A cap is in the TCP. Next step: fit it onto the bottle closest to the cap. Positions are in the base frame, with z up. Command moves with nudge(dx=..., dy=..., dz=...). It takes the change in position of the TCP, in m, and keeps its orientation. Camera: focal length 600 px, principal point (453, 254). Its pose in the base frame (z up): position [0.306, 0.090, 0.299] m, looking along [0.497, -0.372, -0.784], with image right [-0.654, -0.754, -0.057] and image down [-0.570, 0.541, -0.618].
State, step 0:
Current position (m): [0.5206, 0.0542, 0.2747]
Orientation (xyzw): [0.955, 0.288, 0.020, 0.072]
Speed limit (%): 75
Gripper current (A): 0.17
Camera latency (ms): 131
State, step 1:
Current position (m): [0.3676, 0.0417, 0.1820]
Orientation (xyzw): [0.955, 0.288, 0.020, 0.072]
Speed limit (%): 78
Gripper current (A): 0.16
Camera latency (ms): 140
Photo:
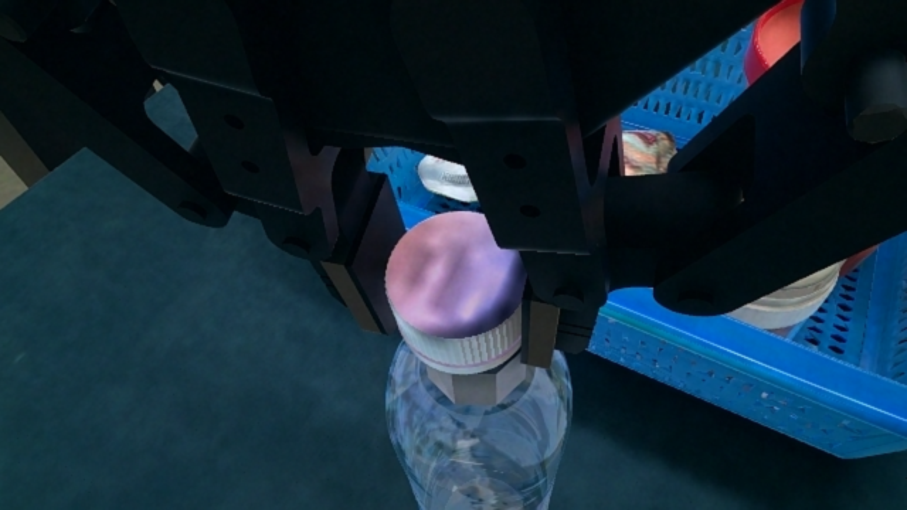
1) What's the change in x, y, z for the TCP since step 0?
[-0.1530, -0.0125, -0.0927]
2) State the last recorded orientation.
[0.955, 0.288, 0.020, 0.072]
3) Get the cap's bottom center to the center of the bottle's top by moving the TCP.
nudge(dx=-0.0034, dy=0.0000, dz=-0.0037)
